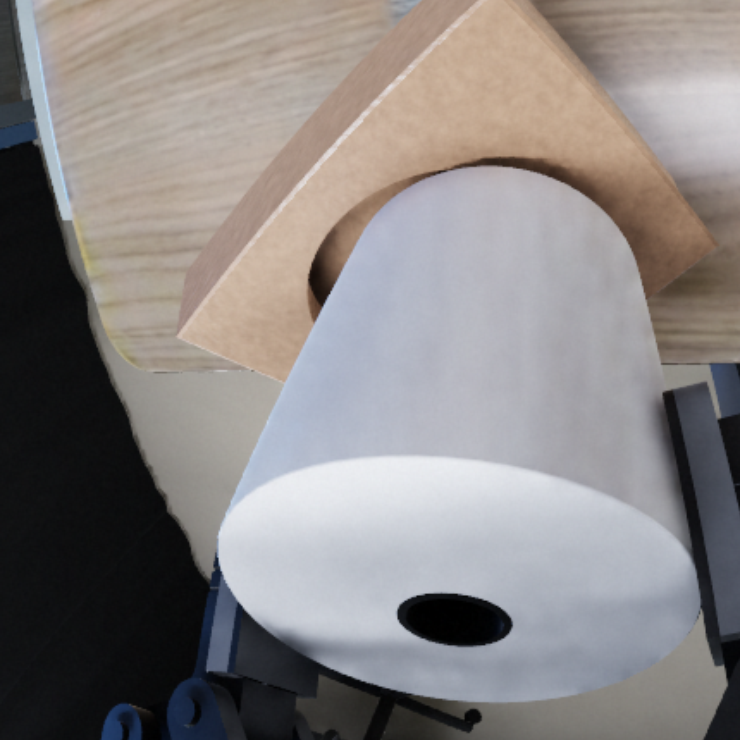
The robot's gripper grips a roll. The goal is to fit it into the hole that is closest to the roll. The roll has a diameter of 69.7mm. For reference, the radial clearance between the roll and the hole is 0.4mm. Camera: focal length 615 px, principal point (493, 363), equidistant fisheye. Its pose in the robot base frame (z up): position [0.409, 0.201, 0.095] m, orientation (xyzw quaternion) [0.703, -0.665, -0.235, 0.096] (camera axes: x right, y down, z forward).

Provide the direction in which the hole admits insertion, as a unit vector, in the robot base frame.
[0.37, 0.43, -0.82]
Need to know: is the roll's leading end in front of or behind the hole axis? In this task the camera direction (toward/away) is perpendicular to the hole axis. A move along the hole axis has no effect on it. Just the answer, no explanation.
in front
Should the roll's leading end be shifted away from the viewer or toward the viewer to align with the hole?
away
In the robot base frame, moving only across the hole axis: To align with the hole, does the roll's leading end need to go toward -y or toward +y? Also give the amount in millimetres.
8 mm +y
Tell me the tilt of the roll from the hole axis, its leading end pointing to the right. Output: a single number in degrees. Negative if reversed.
15
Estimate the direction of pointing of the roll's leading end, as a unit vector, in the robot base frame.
[0.20, 0.13, -0.97]
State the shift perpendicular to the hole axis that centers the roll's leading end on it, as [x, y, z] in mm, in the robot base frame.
[-5.3, 8.3, 1.9]
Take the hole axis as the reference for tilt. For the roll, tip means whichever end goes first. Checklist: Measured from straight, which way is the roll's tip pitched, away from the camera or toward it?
The tip is pitched 15° away from the camera.
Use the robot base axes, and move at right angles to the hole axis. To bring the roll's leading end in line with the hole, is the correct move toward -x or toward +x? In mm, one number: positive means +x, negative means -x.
-5
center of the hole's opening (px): (446, 288)
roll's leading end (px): (493, 304)
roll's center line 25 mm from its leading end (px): (484, 372)
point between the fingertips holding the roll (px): (467, 463)
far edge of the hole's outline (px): (475, 369)
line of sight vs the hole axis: 44°
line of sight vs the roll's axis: 34°
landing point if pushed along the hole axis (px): (480, 268)
